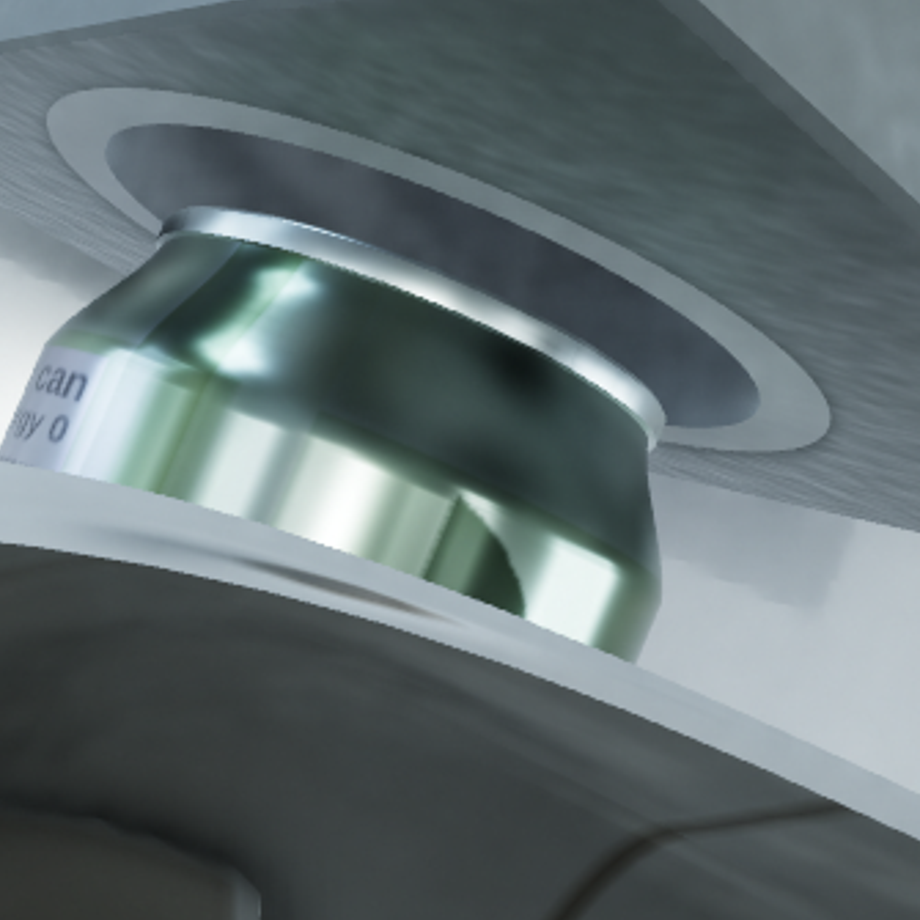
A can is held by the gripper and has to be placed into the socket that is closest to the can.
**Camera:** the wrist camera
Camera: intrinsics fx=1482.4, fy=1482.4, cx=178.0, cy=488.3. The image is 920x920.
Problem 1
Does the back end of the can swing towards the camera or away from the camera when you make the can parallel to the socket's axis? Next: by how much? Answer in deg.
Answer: 0 deg
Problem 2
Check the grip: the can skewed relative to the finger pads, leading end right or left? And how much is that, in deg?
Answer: left, 2 deg
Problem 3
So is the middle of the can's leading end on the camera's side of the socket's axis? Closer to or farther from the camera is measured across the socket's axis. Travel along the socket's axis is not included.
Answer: yes
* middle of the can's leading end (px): (408, 324)
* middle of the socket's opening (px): (417, 289)
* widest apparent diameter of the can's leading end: 540 px
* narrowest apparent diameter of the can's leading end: 109 px
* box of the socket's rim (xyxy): [104, 123, 759, 426]
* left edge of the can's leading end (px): (166, 224)
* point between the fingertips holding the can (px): (235, 685)
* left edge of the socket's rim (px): (107, 163)
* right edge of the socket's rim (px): (742, 421)
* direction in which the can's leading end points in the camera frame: [0.40, -0.92, 0.04]
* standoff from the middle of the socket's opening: 4.6 mm
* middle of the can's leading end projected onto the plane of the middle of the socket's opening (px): (426, 282)
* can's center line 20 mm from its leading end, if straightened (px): (330, 506)
